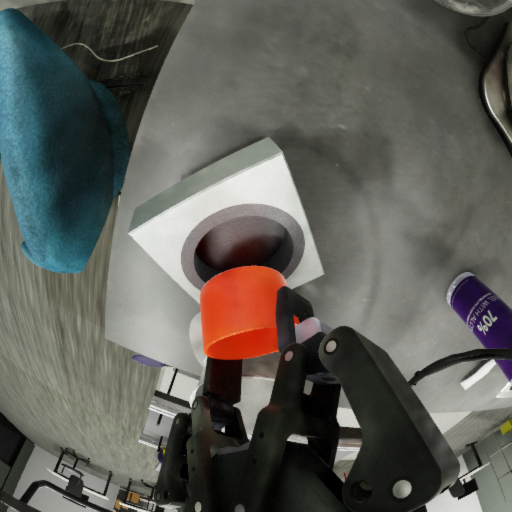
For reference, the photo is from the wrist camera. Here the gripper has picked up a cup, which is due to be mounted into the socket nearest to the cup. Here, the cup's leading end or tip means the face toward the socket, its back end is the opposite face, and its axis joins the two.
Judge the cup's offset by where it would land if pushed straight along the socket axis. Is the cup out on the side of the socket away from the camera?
Yes
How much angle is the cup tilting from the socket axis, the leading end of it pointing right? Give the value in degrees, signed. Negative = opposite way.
2
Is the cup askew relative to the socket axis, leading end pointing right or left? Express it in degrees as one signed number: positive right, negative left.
2
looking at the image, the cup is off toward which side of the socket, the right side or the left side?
the left side
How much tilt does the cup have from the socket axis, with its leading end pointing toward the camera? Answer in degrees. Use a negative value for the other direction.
10
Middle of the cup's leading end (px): (242, 288)
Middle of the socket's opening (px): (244, 258)
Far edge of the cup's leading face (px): (247, 305)
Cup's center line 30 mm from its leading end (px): (252, 336)
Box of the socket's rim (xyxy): [193, 215, 293, 291]
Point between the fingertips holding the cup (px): (257, 320)
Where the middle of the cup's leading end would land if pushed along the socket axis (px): (240, 281)
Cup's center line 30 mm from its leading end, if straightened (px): (253, 332)
